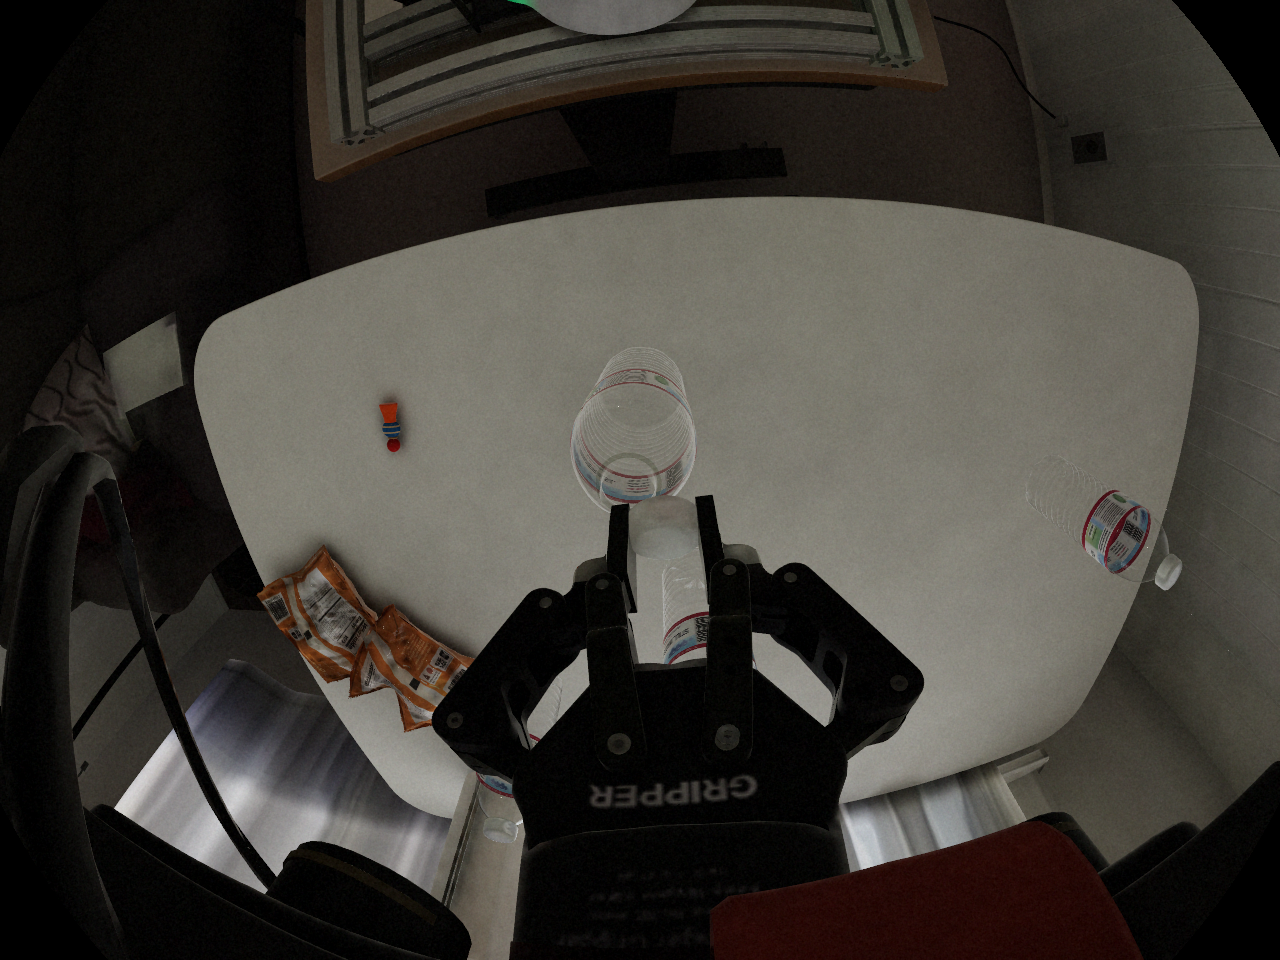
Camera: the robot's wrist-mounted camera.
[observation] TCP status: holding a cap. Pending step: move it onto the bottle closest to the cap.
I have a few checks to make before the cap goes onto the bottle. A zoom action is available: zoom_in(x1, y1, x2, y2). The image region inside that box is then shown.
zoom_in(550, 400, 770, 620)
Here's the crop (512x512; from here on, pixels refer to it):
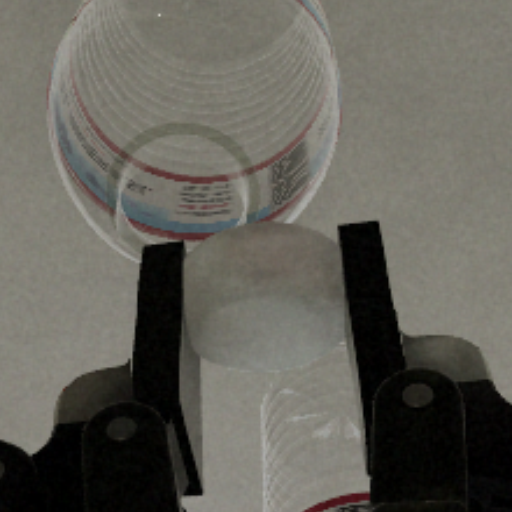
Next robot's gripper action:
Swing the cap's back end 3 deg left and 26 deg closer to the camera, pivoting on its leading end. Shift the cap 14.0 mm left and 5.8 mm closer to the camera. Then slide it straight on.
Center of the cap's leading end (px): (263, 273)
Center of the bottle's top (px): (180, 220)
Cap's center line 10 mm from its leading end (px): (267, 323)
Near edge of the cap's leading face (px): (268, 219)
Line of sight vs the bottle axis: 25 deg
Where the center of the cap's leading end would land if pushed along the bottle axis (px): (261, 251)
